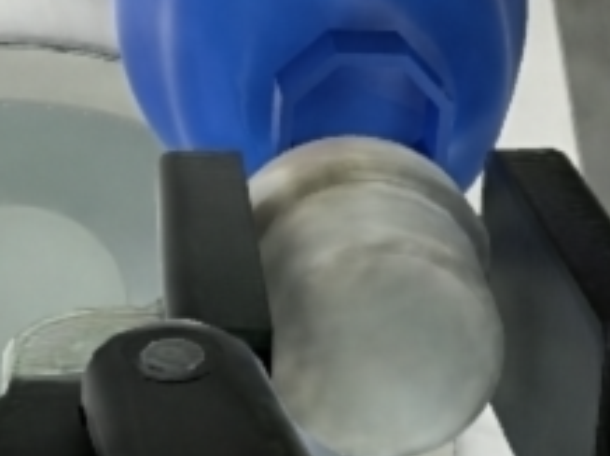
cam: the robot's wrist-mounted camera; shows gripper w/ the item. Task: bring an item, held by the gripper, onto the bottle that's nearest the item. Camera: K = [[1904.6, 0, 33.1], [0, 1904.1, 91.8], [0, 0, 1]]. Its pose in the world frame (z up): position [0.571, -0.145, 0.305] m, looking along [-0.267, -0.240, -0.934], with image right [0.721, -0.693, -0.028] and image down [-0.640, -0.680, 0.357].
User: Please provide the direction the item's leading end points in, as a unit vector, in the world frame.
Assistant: [-0.10, -0.09, -0.99]
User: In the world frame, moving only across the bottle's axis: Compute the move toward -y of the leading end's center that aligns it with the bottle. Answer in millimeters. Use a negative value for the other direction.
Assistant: +4.0
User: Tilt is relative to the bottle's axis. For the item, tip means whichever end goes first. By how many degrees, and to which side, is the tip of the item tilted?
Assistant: 3° to the left
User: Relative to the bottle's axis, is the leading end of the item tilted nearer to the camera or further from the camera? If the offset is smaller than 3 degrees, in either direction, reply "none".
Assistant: Further
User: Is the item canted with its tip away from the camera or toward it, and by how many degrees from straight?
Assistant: Tip away from the camera, 7°
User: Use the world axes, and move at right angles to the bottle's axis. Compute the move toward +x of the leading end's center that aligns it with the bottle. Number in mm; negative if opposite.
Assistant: +4.4
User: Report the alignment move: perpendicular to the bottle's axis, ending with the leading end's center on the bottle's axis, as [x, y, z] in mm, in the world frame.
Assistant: [4.4, -4.0, 0.0]
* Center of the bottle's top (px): (365, 134)
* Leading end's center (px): (346, 262)
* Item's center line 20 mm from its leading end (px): (379, 339)
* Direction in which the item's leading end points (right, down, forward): [0.02, -0.23, 0.97]
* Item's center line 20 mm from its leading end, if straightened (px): (376, 368)
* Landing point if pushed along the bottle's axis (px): (310, 135)
